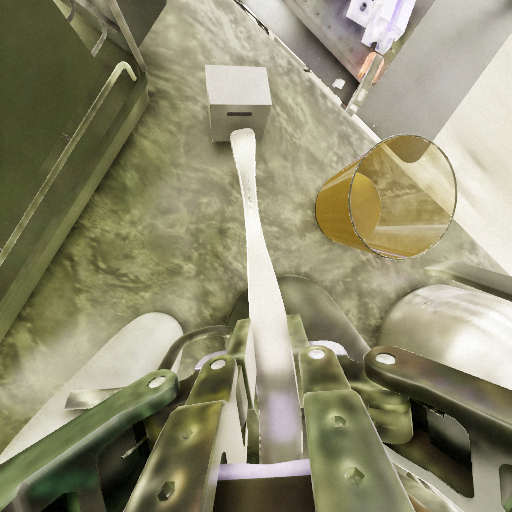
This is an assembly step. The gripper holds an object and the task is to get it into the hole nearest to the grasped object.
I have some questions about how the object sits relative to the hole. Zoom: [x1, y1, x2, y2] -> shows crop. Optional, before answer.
[180, 70, 330, 220]
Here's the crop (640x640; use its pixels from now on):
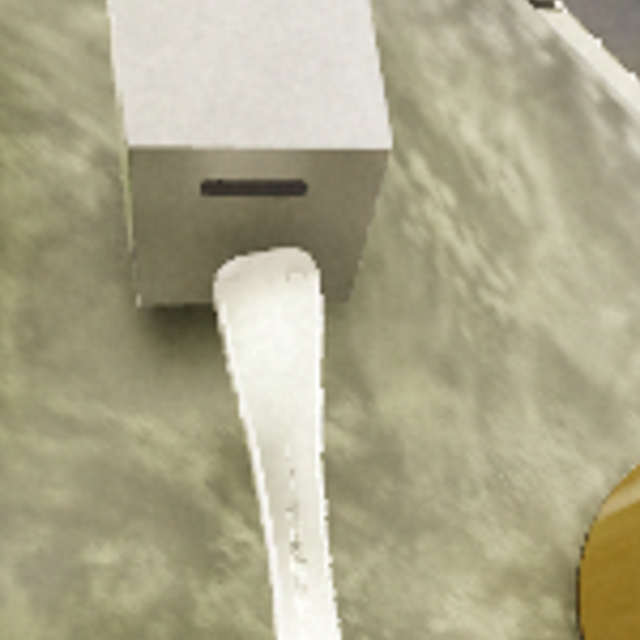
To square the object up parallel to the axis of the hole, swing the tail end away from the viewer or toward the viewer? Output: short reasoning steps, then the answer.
If it were straight, the object would be seen about 51° from end-on
It's seen about 31° from end-on
Its tail end leans 51 - 31 = 20° toward the viewer, so its leading end points away from the viewer
=> away
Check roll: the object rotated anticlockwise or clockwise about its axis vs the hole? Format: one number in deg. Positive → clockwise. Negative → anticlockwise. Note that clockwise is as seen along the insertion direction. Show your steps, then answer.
Across its leading end, its midline runs from (226,262) to (299,248)
Matched to the hole, that would run from (225,254) to (299,257)
So it's rolled about 14° anticlockwise
=> -14
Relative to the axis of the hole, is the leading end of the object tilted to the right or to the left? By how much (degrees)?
0°
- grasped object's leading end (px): (262,255)
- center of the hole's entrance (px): (254,188)
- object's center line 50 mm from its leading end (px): (283,419)
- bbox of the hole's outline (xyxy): [200, 179, 308, 196]
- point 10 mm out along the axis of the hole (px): (260,231)
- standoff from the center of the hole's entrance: 13.5 mm
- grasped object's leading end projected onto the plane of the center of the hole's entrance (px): (254,198)
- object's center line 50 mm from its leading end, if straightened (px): (294,480)
